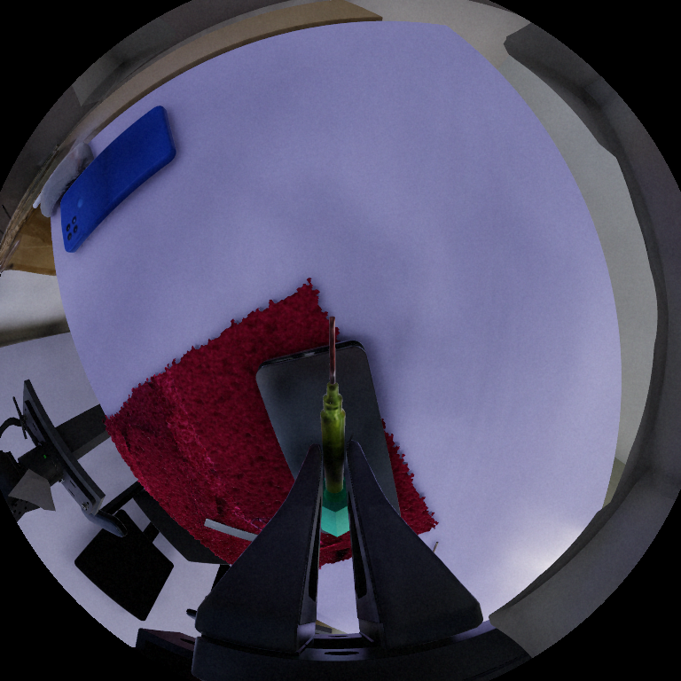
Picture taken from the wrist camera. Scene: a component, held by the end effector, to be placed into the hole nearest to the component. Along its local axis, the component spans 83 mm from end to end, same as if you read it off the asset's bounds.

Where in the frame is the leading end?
(334, 487)

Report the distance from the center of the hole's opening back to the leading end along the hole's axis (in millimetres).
2.3

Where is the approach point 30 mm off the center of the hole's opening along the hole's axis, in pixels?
(332, 460)

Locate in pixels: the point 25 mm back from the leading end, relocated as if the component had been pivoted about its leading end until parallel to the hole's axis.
(332, 459)

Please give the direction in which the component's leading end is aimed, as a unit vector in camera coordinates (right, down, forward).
[0.00, 0.91, 0.41]

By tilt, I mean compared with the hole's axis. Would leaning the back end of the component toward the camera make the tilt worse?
No

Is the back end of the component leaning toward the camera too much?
No

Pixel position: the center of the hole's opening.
(334, 493)

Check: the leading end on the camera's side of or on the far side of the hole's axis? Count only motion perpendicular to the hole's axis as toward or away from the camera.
Far side

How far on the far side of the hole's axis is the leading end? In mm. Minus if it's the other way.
+2.3

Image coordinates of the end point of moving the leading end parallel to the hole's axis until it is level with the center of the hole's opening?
(334, 489)

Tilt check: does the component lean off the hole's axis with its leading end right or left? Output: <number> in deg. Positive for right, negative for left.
-1
